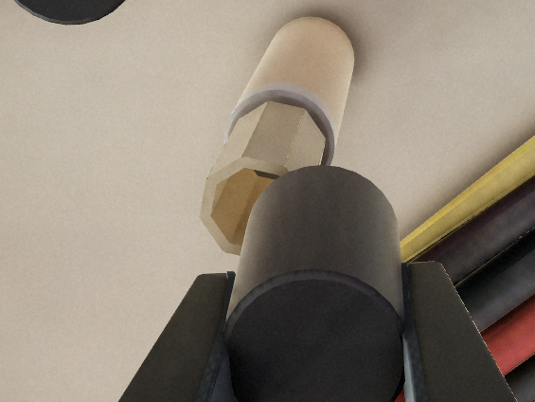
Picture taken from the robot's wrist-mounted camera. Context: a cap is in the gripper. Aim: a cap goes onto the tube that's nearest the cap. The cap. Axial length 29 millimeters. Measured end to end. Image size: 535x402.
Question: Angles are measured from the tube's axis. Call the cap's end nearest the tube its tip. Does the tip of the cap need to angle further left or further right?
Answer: Further right
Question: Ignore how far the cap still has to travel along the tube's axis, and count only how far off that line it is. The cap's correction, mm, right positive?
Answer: -9.2 mm
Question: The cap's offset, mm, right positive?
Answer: 9.2 mm
